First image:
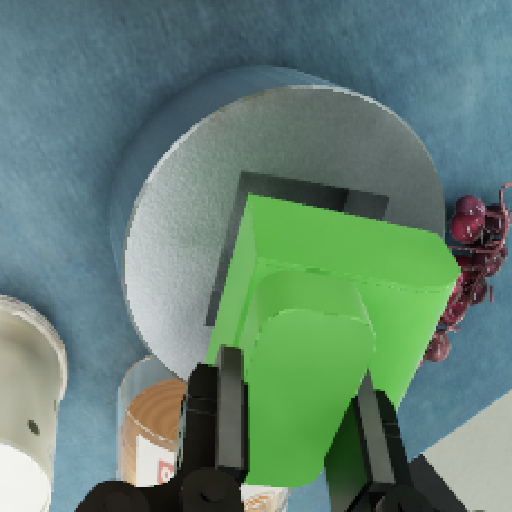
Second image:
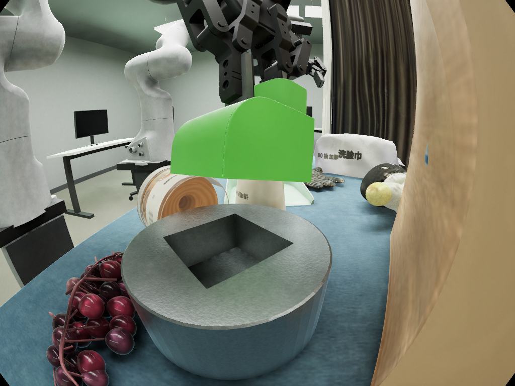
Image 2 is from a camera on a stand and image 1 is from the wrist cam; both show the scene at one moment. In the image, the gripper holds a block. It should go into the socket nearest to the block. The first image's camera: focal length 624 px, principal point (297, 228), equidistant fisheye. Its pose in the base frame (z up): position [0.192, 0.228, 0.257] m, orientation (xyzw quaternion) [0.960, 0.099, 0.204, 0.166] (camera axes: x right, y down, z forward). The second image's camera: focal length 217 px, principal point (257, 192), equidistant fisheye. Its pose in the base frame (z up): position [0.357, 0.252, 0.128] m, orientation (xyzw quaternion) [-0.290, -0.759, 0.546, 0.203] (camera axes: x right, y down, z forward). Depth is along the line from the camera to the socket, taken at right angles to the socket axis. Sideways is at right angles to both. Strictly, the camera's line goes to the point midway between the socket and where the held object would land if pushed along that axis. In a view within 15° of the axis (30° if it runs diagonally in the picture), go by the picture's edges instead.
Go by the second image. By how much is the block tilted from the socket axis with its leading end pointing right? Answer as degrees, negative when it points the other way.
-6
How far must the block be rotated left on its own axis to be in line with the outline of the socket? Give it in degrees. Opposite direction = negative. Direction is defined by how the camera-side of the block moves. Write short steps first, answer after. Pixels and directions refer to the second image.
Across its leading end, its midline runs from (190, 175) to (273, 179)
Matched to the socket, that would run from (189, 175) to (274, 179)
So it's rolled about 1° right
So: 1
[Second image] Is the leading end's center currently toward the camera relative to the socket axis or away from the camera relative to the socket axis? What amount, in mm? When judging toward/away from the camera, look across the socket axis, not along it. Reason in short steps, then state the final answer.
The second image: leading end at (237, 177), socket at (224, 241)
The first image: leading end at (319, 298), socket at (298, 260)
Let g be the gap along the axis, d the offset away from the second image's camera, and s the offset to the right in the second image
s ≈ 10.6 mm
In the second image it looks 36.0 mm out along the axis: 0.86 g + 0.52 d - 0.02 s = 36.0
In the first image it looks -3.1 mm across the axis (right is positive): -1.0 d - 0.06 s = -3.1
Solving: g = 40.6 mm, d = 2.5 mm
So: away, 2.5 mm
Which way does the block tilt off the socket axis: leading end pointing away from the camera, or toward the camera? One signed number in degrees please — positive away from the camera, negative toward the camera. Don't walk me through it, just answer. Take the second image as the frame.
-13
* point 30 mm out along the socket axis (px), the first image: (329, 295)
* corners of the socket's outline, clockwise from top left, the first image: (241, 170), (390, 196), (345, 334), (204, 326)
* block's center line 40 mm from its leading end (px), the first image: (341, 378)
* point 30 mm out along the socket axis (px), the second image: (220, 197)
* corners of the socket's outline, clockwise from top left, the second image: (162, 237), (235, 213), (293, 243), (206, 289)
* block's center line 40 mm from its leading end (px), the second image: (242, 110)
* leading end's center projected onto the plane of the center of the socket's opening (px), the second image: (240, 238)
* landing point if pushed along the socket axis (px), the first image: (276, 248)
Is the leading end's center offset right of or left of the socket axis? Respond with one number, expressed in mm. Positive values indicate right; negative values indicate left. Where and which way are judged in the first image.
-3.2
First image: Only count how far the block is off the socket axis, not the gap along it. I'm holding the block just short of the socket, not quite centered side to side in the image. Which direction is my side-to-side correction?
Rightward.
